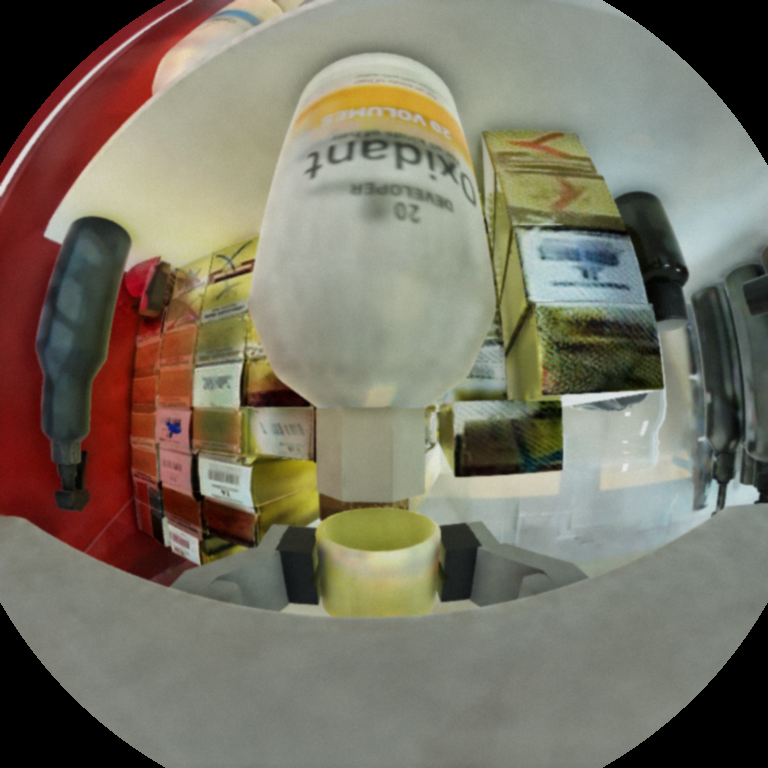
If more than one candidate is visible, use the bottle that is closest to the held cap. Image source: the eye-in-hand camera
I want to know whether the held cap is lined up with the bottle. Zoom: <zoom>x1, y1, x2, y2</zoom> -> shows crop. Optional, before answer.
<zoom>290, 460, 480, 650</zoom>
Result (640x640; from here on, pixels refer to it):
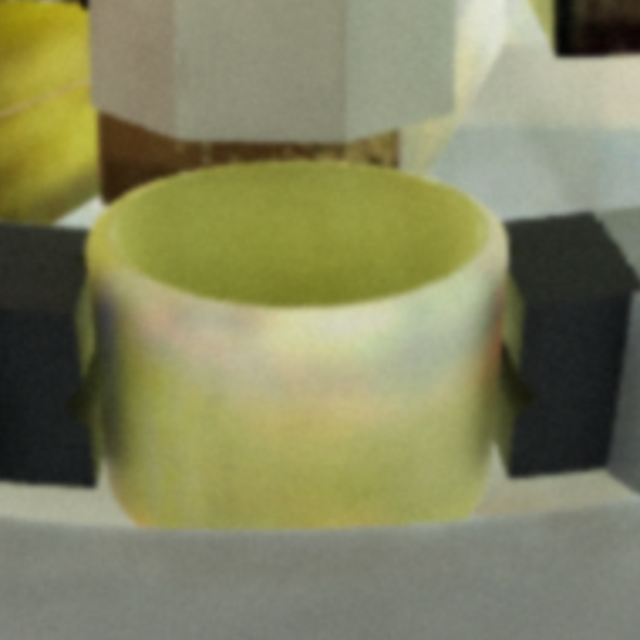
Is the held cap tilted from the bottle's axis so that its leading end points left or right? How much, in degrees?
0 deg
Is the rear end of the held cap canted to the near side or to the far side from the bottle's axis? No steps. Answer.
far side
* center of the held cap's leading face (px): (297, 223)
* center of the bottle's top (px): (275, 97)
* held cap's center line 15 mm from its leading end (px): (298, 378)
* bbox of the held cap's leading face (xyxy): [86, 156, 509, 320]
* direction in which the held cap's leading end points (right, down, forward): [0.00, -1.00, 0.07]
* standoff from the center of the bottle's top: 11 mm
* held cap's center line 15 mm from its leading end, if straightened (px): (298, 382)
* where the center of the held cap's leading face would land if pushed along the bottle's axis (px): (296, 92)
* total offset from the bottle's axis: 2 mm
